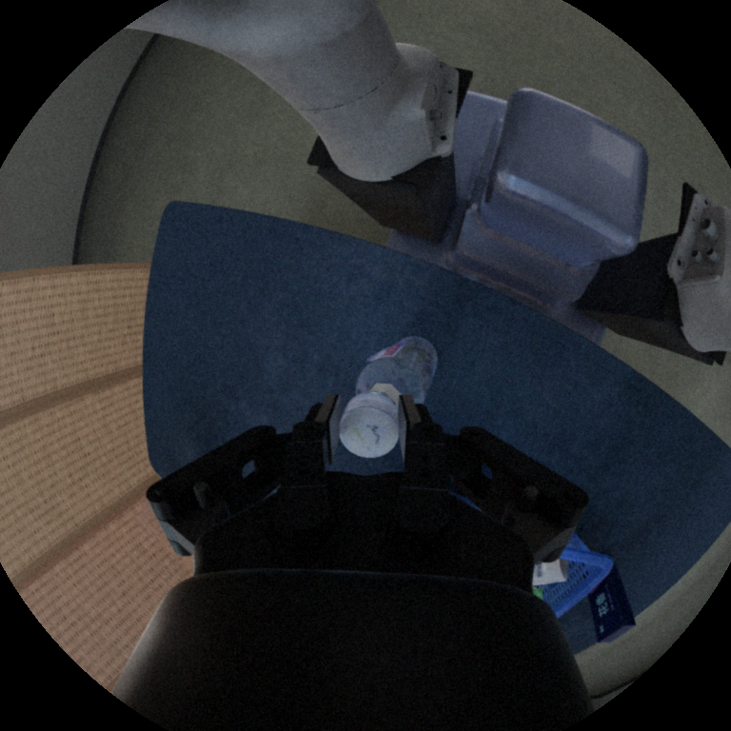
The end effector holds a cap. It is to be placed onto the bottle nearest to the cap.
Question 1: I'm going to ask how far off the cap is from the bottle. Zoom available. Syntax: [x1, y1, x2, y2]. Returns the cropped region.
[330, 370, 430, 470]
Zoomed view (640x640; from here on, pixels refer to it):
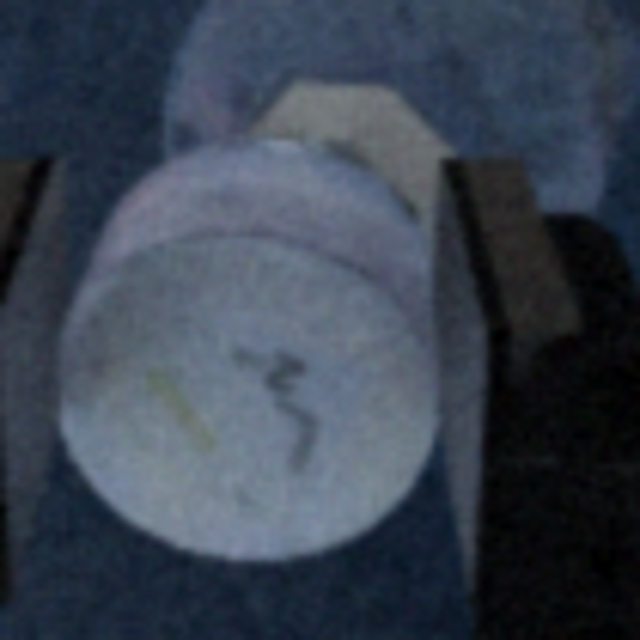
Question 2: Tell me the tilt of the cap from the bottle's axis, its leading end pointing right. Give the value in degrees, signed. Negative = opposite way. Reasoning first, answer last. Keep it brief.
Leading end at (266, 293)
20 mm back along its center line: (245, 400)
If it were straight, that would be at (197, 383)
The difference has a component of 46.8 px right
At about 11.3 px/mm, that's 46.8 / 11.3 = 4.1 mm
Its back end leans asin(4.1 / 20) = 12° that way, so its leading end points left
So: -12
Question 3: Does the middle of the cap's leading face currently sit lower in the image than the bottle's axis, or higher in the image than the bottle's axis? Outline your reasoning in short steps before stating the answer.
Leading end at (266, 293), bottle at (298, 255)
Gap along the axis ≈ 13.9 mm
Pushed straight on, it lands at (305, 241)
Its miss has a component of 14.8 px toward the top of the picture
Scale that way ≈ 9.06 px/mm
Offset = 14.8 / 9.06 = 1.6 mm
So: Higher
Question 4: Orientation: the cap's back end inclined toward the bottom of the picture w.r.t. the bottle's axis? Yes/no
Yes
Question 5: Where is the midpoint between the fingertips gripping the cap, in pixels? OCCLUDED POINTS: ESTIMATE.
(248, 291)
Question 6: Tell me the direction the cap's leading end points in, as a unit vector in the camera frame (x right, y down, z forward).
[0.11, -0.29, 0.95]
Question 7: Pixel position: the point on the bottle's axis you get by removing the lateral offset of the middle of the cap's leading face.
(257, 308)
